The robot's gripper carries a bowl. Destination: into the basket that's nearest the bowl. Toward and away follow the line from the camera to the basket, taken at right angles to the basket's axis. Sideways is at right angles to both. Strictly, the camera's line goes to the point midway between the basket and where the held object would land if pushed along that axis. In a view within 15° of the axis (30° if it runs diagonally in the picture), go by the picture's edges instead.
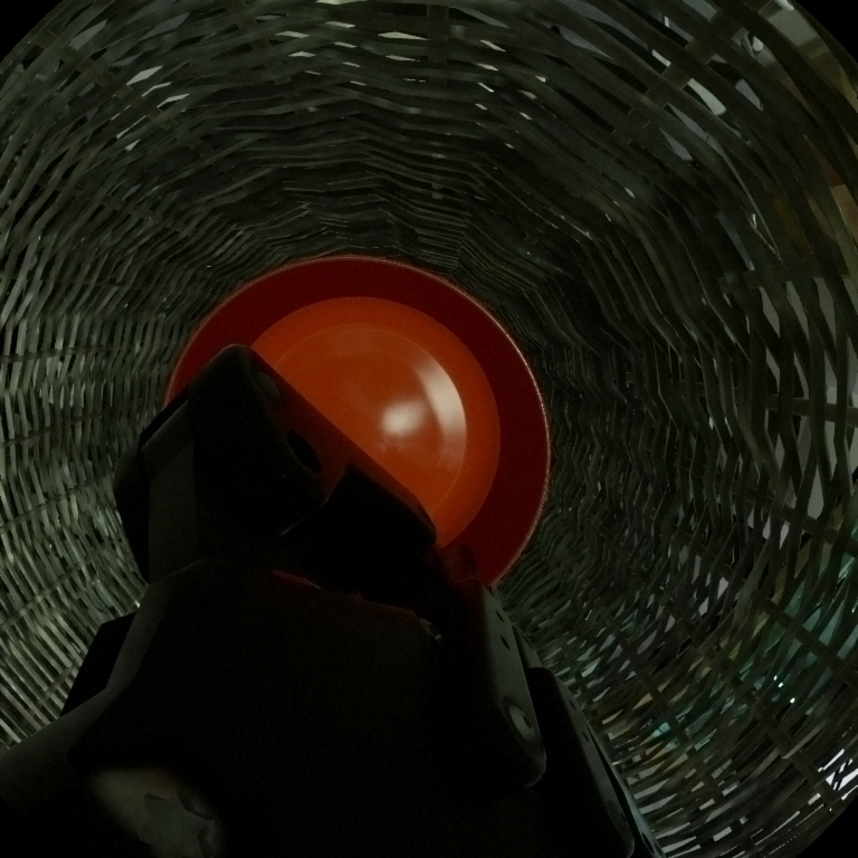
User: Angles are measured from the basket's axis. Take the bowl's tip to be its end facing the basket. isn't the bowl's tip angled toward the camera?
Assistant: no
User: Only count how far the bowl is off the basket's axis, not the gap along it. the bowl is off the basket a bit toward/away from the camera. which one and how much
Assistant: toward, 21.1 mm
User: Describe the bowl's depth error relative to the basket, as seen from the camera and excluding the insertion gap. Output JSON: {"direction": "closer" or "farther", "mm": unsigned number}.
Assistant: {"direction": "closer", "mm": 21.1}
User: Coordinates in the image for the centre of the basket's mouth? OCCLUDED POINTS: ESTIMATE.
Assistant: [350, 460]
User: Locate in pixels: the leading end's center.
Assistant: [359, 437]
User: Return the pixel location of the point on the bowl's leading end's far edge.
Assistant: [322, 536]
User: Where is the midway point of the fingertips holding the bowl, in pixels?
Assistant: [455, 582]
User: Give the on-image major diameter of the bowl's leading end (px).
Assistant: 232
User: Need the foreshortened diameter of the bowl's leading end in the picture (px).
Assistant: 225
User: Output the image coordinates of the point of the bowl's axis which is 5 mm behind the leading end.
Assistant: [357, 440]
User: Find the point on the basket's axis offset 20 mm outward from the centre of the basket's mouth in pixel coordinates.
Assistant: [343, 477]
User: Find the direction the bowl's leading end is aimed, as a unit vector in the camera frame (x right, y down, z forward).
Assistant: [-0.07, -0.21, 0.98]
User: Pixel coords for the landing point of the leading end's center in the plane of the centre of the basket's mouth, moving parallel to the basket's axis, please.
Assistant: [366, 419]
